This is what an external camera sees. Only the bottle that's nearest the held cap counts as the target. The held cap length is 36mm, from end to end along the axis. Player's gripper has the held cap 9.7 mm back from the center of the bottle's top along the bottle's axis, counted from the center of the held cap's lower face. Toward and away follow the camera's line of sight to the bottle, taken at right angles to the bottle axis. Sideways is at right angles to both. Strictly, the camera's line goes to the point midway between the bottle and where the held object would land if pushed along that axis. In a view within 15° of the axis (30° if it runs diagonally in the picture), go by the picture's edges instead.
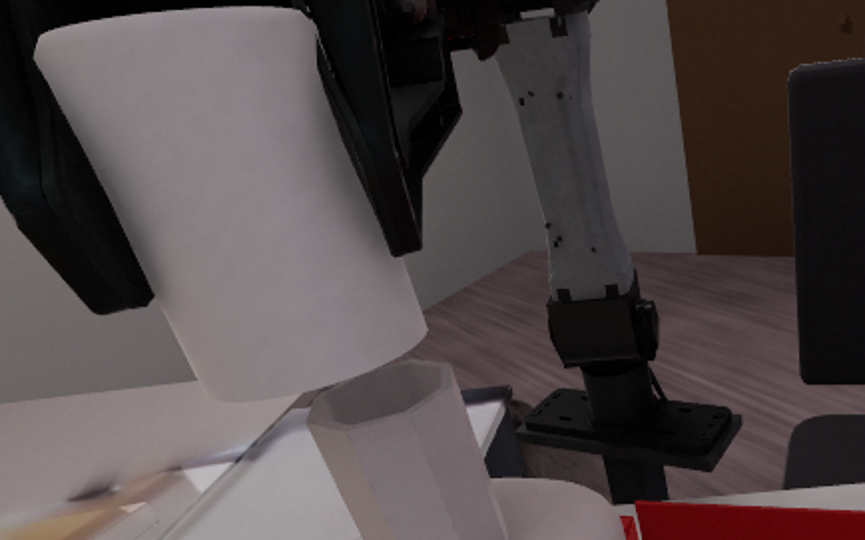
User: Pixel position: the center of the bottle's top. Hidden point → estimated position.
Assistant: (381, 392)
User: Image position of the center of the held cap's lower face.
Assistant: (321, 354)
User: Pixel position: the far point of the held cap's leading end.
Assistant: (314, 330)
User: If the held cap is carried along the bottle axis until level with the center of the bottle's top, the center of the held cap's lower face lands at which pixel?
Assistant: (351, 419)
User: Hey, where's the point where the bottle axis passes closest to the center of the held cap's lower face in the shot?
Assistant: (356, 329)
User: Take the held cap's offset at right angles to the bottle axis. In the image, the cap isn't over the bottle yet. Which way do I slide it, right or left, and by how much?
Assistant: Right, 4.9 mm
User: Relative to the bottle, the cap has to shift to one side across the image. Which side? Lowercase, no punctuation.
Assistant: right
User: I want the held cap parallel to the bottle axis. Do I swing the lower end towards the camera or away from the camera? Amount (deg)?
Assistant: 4° away
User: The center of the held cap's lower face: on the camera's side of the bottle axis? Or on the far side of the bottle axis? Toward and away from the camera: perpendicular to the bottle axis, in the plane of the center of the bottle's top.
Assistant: Camera's side
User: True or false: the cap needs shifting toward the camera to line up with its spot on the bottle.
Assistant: False
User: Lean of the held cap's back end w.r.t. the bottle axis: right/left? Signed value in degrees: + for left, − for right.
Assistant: -1
